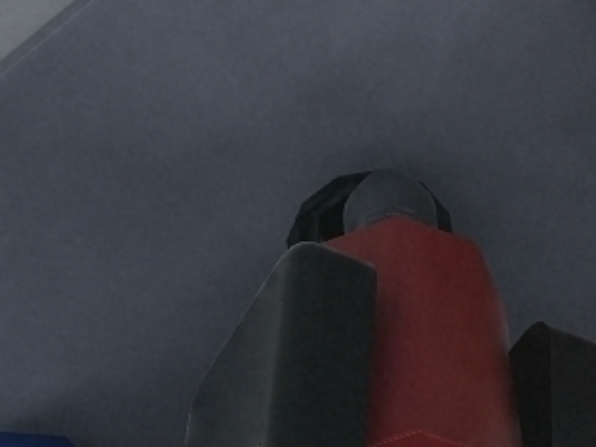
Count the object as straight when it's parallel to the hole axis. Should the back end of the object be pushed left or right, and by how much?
Right, 5°
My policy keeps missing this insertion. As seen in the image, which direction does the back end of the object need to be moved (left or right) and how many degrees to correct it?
Right, 5 degrees
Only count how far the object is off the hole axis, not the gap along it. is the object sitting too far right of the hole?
yes
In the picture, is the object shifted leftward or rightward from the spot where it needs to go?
It's shifted rightward.
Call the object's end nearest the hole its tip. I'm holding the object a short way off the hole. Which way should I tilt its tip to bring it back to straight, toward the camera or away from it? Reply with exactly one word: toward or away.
away
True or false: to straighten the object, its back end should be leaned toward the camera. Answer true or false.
true
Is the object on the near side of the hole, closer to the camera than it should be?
Yes
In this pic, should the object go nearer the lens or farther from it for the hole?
Farther
